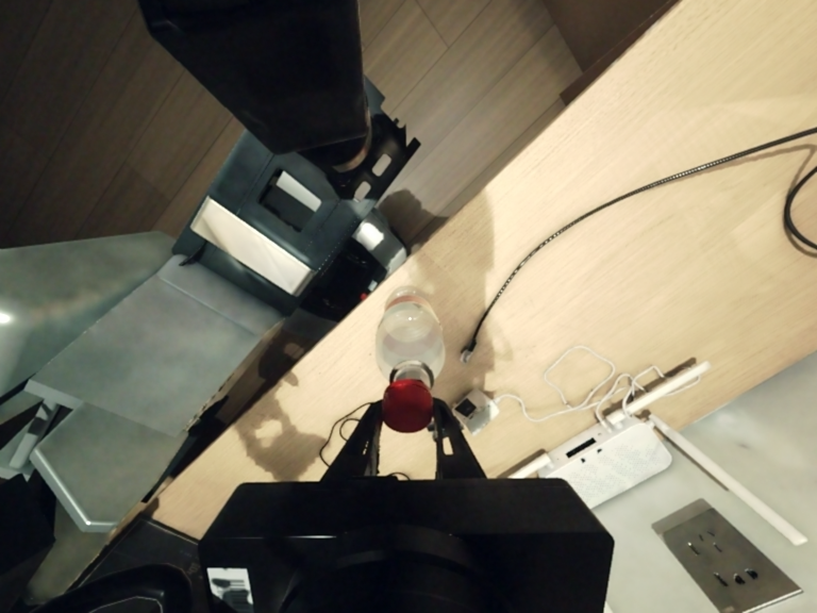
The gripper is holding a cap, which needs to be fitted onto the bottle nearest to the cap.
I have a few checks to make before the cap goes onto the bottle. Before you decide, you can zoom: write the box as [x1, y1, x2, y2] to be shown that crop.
[350, 340, 460, 450]
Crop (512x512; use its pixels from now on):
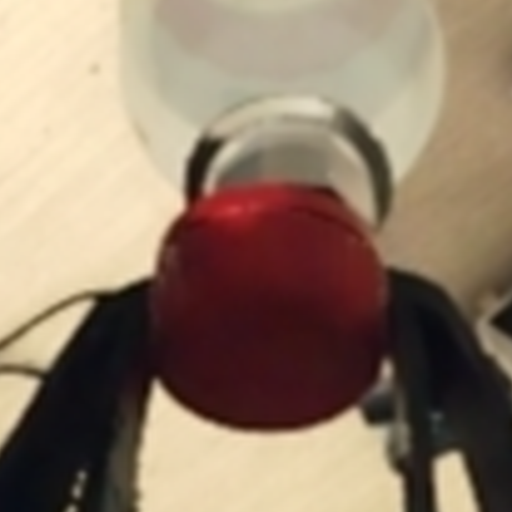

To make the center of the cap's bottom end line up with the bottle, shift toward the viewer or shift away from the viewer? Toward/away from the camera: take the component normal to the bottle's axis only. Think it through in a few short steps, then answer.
Leading end at (267, 261), bottle at (291, 255)
Gap along the axis ≈ 7.3 mm
Pushed straight on, it lands at (267, 228)
Its miss has a component of 28.0 px toward the viewer
Scale that way ≈ 5.85 px/mm
Offset = 28.0 / 5.85 = 4.8 mm
Final answer: Away

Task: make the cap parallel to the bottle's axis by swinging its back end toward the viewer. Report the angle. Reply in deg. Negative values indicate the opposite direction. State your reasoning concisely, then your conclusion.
If it were straight, the cap would be seen about 38° from end-on
It's seen about 51° from end-on
Its back end leans 51 - 38 = 13° away from the viewer, so its leading end points toward the viewer
Final answer: +13

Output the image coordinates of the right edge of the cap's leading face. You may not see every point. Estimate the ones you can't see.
(380, 259)

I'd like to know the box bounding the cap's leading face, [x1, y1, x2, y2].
[154, 183, 380, 331]

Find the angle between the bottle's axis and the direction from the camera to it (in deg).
38°

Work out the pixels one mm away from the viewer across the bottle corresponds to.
5.8

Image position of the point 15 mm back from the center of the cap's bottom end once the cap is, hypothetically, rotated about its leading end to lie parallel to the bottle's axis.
(269, 339)
